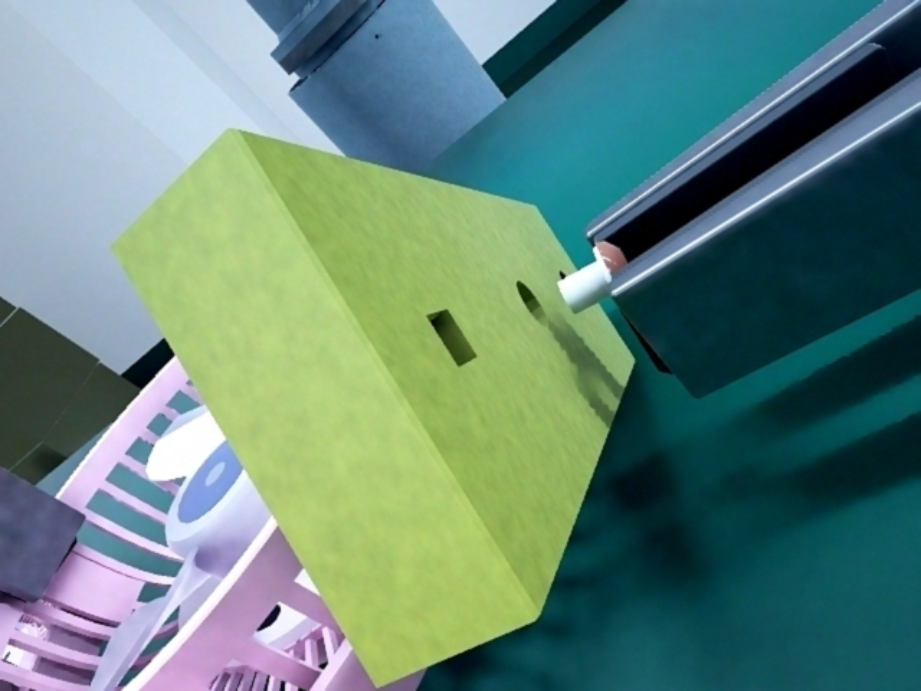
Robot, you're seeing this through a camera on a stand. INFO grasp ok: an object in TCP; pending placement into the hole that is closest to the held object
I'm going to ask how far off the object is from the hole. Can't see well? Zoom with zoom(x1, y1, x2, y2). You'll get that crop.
zoom(470, 230, 630, 390)
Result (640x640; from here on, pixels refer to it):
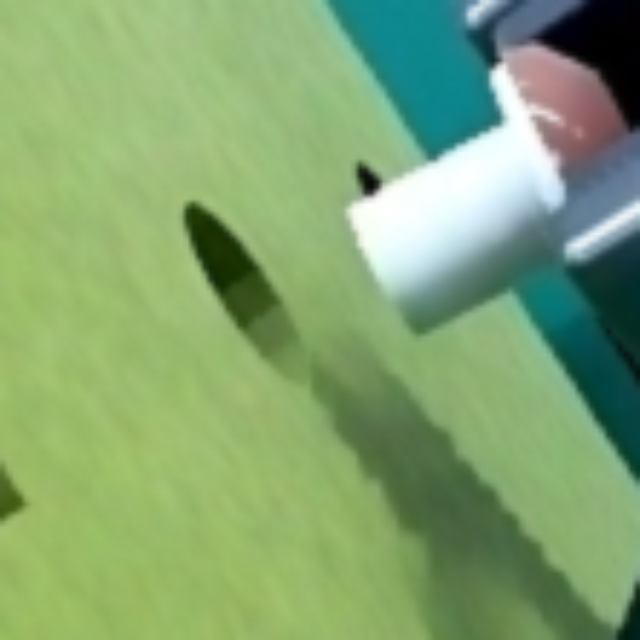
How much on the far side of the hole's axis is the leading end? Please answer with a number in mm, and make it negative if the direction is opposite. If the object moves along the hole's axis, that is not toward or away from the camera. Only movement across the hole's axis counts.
1
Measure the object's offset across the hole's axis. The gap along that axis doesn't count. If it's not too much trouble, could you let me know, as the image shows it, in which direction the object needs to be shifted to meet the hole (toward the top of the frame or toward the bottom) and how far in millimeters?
Toward the top of the frame, 3 mm
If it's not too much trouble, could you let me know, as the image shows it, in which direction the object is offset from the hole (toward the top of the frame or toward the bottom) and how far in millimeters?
Toward the bottom of the frame, 3 mm
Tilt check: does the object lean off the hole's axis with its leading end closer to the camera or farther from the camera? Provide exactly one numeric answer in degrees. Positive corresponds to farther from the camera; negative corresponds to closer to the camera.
-3
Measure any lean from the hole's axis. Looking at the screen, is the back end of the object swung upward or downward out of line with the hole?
downward
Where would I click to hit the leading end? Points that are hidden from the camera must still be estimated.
(385, 271)
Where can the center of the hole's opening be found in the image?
(248, 294)
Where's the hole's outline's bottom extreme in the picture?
(308, 386)
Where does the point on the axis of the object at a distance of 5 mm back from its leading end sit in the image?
(485, 219)
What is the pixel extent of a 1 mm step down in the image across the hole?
21.8
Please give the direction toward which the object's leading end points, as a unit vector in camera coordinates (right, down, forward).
[-0.84, 0.45, 0.31]
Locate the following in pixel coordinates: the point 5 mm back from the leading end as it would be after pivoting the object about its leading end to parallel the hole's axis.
(479, 211)
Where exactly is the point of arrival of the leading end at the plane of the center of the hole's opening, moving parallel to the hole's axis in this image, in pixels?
(282, 337)
